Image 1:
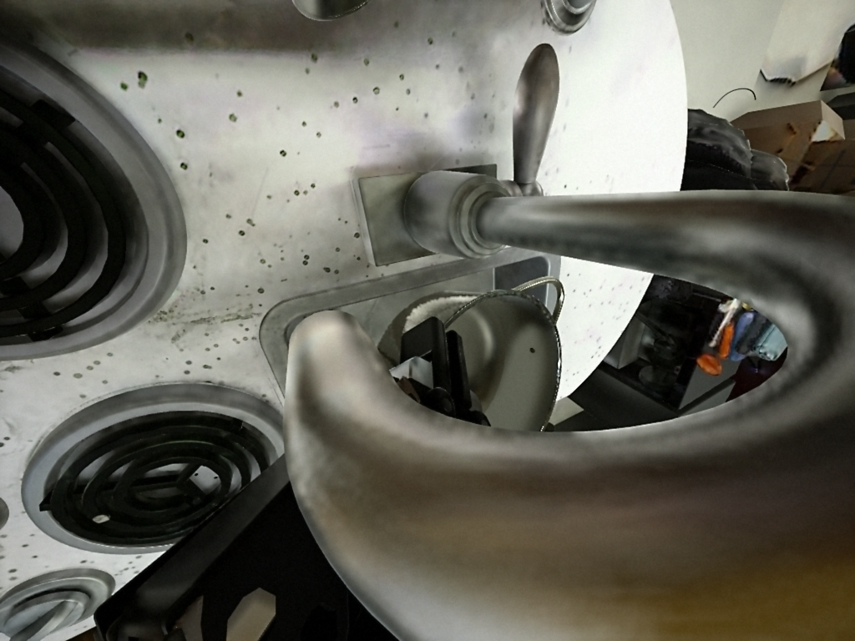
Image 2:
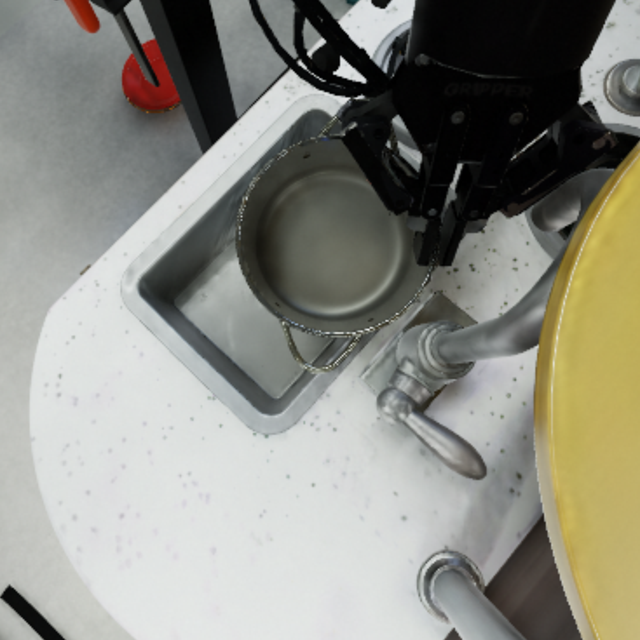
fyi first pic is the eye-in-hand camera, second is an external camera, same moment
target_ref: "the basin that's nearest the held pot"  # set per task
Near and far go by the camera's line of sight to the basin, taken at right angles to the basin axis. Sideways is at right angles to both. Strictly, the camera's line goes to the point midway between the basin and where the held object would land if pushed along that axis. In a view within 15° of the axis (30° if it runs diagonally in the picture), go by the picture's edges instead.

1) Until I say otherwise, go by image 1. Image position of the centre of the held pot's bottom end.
(436, 366)
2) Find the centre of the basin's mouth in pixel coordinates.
(446, 365)
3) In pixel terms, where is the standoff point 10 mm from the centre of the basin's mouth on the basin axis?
(451, 371)
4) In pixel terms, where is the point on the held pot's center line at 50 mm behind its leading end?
(483, 393)
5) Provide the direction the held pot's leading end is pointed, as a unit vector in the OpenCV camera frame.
[-0.55, -0.19, 0.82]
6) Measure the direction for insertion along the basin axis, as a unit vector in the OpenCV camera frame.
[-0.40, -0.38, 0.83]
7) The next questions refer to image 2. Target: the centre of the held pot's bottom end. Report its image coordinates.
(332, 244)
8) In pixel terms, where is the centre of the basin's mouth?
(294, 251)
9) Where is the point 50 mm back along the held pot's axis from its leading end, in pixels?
(335, 238)
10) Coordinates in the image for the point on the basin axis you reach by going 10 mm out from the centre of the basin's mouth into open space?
(294, 248)
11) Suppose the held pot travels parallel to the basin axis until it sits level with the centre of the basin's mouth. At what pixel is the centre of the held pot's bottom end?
(330, 253)
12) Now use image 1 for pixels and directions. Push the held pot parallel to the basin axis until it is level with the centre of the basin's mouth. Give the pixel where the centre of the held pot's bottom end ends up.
(424, 351)
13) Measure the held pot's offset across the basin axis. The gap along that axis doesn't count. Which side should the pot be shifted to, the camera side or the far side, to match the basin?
The far side, 28.6 mm.
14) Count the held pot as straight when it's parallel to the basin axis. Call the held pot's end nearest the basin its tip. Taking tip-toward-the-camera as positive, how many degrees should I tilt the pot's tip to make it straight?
3 degrees
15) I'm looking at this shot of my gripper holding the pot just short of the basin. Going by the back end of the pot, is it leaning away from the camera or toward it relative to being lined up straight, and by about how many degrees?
Toward the camera, 3°
